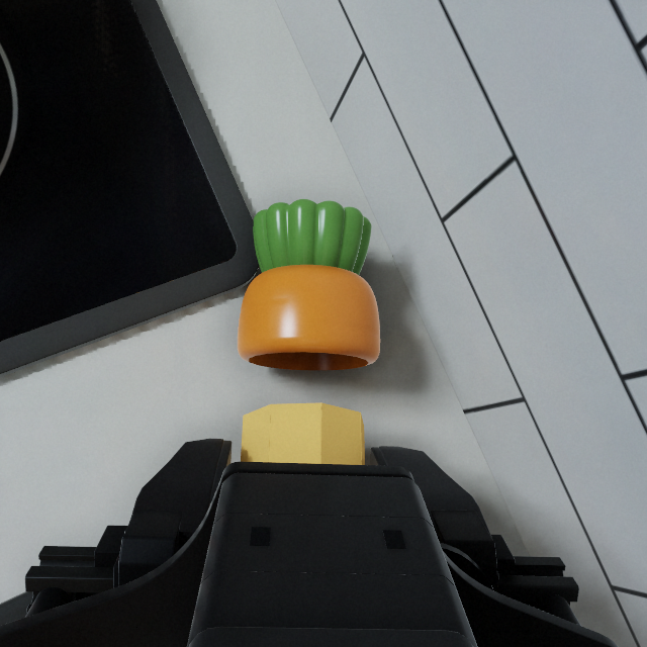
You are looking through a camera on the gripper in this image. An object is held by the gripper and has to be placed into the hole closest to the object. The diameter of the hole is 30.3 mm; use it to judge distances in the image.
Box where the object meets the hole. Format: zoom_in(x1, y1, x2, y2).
zoom_in(190, 290, 390, 490)
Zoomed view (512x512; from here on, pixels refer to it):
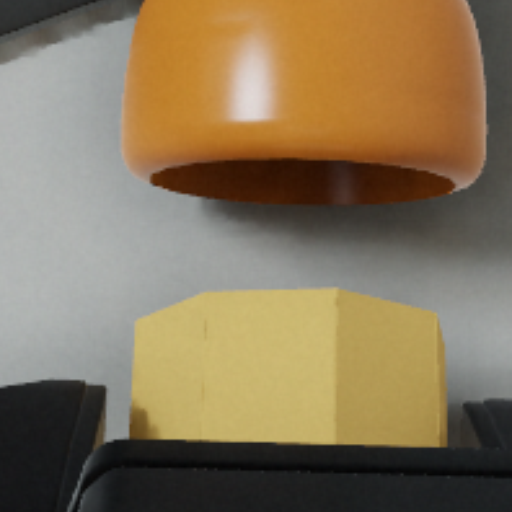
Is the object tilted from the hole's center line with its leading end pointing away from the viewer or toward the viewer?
away
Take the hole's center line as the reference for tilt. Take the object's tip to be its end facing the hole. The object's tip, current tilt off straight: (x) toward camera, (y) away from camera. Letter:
y
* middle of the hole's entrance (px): [302, 183]
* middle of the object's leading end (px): [294, 333]
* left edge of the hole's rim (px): [148, 179]
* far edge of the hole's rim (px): [301, 204]
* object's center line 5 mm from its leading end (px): [292, 382]
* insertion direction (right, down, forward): [0.02, -0.98, 0.20]
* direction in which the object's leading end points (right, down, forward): [0.01, -0.92, 0.40]
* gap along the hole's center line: 0.0149 m
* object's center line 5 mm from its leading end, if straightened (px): [292, 384]
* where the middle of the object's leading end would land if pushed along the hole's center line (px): [297, 183]
